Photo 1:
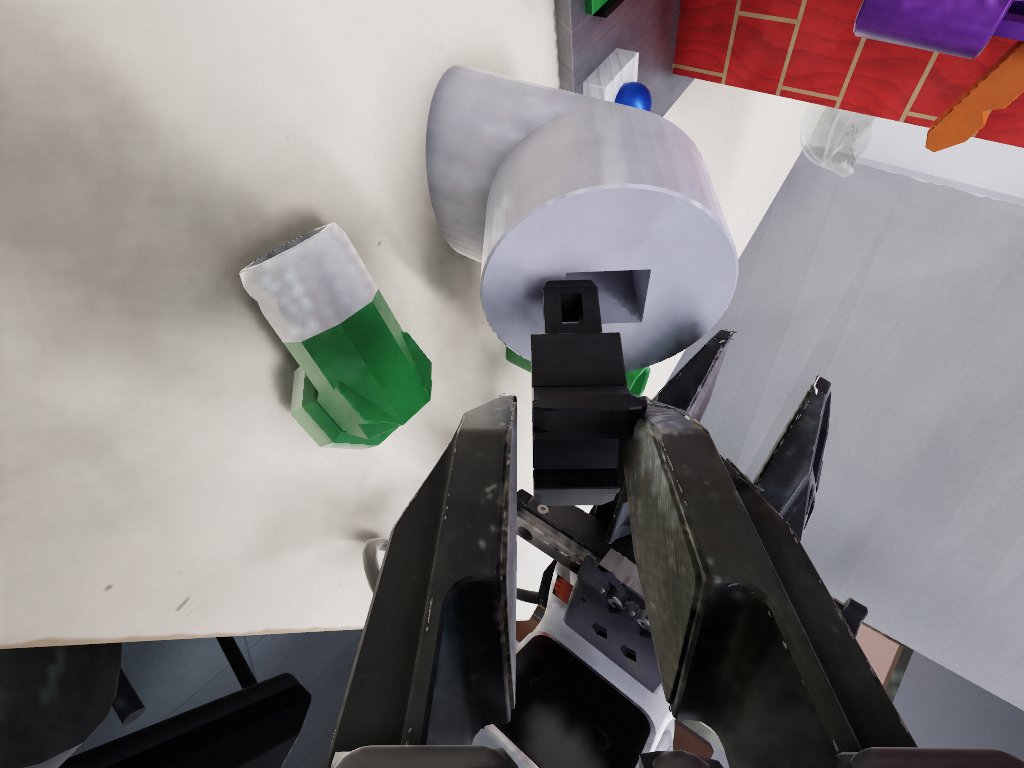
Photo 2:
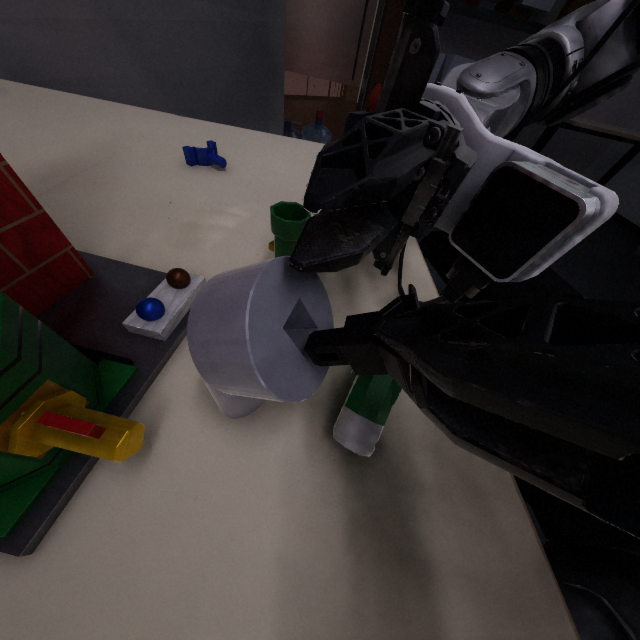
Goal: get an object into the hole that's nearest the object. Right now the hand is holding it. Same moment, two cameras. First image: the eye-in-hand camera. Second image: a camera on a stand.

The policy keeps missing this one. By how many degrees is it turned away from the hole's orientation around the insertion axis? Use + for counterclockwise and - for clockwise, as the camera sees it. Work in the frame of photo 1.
-2°
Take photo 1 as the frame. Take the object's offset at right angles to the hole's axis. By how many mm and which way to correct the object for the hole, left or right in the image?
8 mm right
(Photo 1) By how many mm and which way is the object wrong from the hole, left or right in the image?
8 mm left
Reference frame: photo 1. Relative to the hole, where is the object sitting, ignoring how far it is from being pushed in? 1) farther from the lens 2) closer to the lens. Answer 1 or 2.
2
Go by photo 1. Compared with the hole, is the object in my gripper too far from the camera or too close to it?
It's too close to the camera.
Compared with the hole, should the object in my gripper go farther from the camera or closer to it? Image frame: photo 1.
It should go farther from the camera.
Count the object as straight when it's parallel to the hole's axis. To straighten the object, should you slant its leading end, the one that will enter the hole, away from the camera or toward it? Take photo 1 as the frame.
away
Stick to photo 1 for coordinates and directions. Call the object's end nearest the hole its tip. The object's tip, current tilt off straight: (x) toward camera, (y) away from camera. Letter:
x
